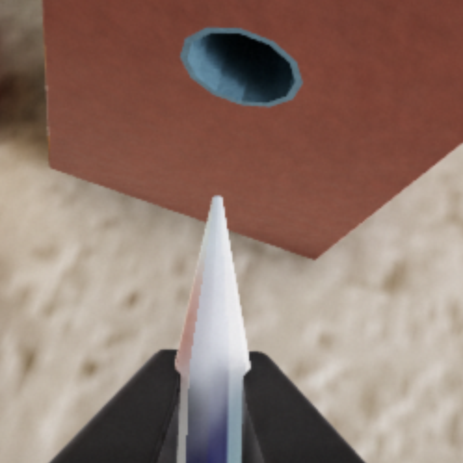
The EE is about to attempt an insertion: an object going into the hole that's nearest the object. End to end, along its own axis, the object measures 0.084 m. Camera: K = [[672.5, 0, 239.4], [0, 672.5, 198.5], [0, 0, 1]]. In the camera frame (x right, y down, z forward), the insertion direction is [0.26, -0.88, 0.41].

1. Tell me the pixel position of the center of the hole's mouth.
[240, 69]
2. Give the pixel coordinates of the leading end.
[217, 197]
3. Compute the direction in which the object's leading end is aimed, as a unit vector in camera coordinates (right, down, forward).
[0.02, -0.95, 0.31]
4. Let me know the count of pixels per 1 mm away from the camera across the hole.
5.0
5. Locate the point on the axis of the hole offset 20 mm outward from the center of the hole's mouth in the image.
[190, 225]
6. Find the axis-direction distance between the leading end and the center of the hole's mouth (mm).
15
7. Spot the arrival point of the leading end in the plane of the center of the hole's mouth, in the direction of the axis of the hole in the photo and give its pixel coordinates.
[253, 81]
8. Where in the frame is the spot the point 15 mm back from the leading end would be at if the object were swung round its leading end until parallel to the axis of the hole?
[175, 331]
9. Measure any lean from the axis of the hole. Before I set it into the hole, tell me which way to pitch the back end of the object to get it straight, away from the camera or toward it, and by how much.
Toward the camera by 5°
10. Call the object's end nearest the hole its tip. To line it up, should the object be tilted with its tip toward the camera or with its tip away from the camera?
Tilt it 5° with its tip away from the camera.
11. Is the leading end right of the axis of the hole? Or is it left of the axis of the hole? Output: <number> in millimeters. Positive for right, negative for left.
2
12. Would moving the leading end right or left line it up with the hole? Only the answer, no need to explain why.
left
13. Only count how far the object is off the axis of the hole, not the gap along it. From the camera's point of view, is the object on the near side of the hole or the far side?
The far side.
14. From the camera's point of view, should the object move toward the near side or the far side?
Toward the near side.
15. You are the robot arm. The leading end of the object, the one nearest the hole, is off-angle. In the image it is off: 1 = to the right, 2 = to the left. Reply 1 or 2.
2
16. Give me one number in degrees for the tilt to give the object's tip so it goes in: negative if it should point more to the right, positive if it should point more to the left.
-15°
